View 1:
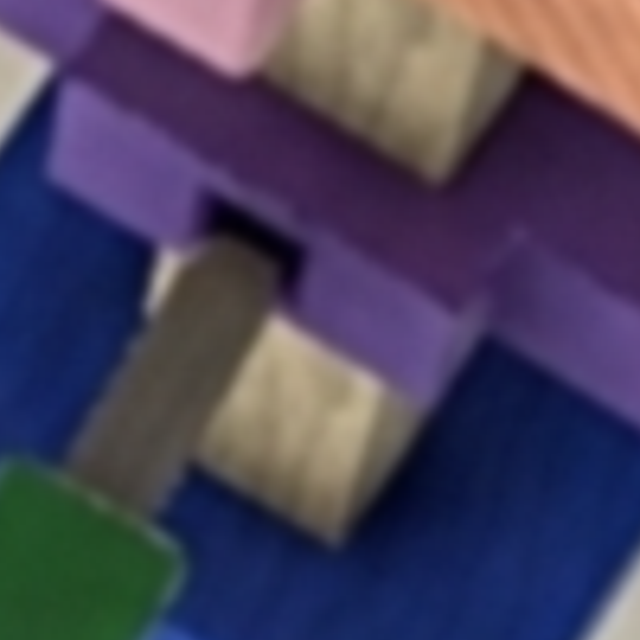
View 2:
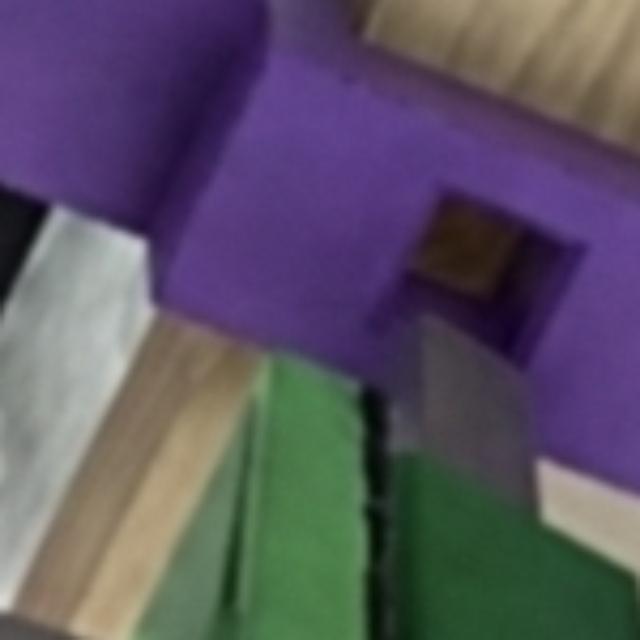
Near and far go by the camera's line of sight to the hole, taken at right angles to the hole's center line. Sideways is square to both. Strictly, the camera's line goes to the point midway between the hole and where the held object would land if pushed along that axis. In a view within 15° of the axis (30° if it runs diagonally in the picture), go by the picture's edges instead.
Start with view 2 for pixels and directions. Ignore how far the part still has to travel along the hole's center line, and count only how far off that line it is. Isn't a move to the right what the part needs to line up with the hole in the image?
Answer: Yes

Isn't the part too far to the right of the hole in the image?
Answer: No

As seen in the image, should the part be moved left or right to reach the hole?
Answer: Right

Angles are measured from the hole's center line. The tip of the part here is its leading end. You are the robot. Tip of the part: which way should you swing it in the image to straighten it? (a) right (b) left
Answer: b

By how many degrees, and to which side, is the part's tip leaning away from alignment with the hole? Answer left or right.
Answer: 5 degrees, right

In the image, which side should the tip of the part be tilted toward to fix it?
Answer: Left

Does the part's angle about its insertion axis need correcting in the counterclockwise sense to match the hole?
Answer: Yes.

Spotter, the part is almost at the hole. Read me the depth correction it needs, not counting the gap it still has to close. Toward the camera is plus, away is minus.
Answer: +2.7 mm

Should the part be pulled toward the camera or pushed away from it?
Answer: pulled

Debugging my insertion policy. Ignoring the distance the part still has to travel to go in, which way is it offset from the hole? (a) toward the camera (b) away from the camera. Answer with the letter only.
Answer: b
